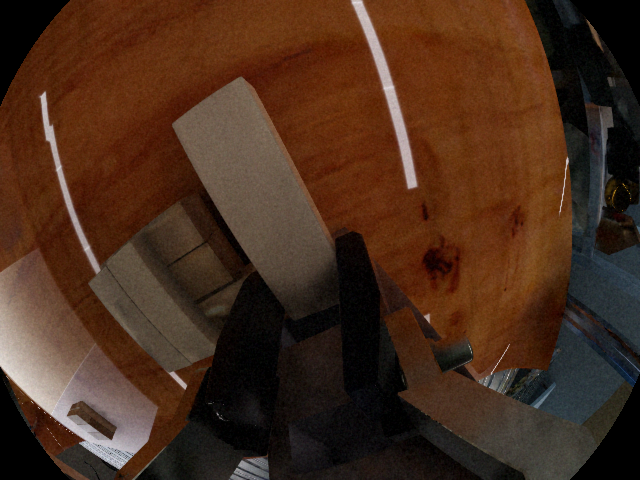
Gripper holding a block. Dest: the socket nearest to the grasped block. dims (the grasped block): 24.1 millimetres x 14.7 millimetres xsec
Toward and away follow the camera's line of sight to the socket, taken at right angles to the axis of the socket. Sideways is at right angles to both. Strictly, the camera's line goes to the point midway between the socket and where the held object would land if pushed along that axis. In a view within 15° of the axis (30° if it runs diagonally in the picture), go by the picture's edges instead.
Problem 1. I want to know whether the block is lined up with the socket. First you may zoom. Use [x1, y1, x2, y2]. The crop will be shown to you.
[110, 50, 480, 420]
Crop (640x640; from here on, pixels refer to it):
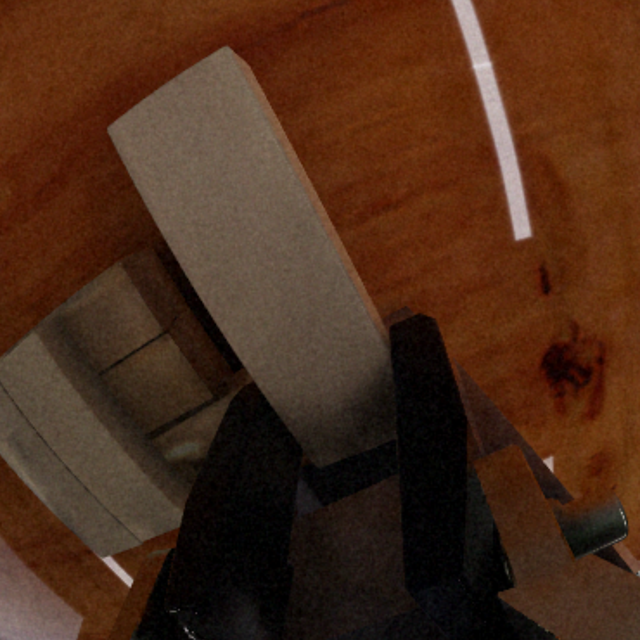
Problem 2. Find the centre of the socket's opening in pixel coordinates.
[347, 469]
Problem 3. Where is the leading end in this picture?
[368, 428]
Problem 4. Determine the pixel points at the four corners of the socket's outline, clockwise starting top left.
[295, 470], [391, 424], [409, 467], [297, 517]
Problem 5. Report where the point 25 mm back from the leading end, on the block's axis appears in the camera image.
[310, 331]
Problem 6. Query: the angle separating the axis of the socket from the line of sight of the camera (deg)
52
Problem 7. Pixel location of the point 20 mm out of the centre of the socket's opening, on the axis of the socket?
[301, 400]
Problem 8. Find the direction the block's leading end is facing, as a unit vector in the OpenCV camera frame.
[0.43, 0.82, 0.38]
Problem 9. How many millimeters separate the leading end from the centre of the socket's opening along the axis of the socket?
6 mm
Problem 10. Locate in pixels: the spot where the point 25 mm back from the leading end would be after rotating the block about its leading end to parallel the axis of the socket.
[312, 330]
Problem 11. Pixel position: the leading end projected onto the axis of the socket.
[335, 452]
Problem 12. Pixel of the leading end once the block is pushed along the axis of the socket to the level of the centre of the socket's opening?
[379, 445]
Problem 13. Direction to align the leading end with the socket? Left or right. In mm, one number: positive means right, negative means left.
-9
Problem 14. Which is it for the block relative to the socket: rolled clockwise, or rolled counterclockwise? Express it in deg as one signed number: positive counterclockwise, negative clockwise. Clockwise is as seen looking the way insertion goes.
-8
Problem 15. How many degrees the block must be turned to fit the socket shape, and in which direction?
8° counterclockwise
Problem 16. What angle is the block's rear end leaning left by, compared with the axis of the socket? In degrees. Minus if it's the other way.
1
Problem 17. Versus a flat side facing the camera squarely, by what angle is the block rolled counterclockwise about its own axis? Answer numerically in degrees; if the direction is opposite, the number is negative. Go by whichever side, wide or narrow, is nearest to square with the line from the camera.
-16
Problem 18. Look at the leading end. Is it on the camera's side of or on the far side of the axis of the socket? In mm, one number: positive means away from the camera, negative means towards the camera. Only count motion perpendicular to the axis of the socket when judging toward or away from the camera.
1
